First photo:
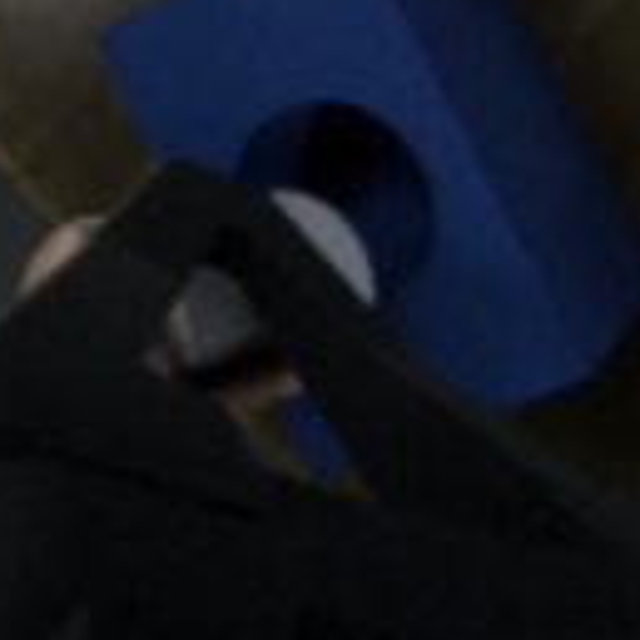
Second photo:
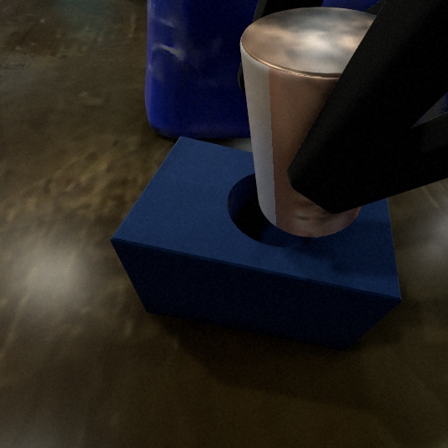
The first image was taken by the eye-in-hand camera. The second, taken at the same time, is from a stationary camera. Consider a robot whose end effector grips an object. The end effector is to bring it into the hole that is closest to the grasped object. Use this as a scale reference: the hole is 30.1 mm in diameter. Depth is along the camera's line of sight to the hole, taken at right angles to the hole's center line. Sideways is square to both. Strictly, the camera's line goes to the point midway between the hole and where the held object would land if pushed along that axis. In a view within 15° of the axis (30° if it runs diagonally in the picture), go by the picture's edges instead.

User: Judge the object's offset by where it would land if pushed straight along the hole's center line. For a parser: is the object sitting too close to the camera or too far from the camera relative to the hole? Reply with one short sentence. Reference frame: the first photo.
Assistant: It is too far from the camera.

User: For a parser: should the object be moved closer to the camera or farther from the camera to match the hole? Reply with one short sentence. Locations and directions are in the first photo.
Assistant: It should be moved closer to the camera.

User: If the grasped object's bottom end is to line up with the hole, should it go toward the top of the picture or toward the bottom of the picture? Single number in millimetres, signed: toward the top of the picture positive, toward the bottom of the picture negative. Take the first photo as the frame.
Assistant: 6

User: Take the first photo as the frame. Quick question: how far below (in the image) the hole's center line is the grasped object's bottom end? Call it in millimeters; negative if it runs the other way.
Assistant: 6

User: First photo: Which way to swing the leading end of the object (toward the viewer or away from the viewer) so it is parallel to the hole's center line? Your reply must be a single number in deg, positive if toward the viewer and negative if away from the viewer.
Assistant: -3

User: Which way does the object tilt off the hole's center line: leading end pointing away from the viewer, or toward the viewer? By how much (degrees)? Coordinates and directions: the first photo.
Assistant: 3° toward

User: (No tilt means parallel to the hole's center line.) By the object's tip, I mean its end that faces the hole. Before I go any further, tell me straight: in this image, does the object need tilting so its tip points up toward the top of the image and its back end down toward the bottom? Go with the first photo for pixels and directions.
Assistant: Yes

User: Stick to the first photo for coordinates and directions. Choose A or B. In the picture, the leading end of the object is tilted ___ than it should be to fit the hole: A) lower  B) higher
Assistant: A

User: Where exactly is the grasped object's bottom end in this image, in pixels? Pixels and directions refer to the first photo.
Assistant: (291, 288)

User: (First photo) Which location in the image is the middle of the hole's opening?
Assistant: (329, 210)

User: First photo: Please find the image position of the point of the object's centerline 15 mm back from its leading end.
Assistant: (217, 308)

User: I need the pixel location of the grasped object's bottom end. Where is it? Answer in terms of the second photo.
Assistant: (309, 197)

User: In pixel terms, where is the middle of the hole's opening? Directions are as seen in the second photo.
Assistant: (279, 205)

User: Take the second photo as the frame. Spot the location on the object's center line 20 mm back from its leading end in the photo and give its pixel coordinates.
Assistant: (316, 127)

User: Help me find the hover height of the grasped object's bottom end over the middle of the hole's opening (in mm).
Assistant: 10

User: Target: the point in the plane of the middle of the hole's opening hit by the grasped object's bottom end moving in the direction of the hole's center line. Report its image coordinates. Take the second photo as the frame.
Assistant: (301, 222)

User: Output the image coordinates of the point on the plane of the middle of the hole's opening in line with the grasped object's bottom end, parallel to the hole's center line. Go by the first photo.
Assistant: (325, 267)

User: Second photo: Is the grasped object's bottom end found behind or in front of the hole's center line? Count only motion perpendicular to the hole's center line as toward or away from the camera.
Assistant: in front

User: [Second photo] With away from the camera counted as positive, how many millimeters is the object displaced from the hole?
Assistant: -4 mm

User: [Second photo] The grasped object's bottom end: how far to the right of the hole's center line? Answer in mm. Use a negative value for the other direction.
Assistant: 7
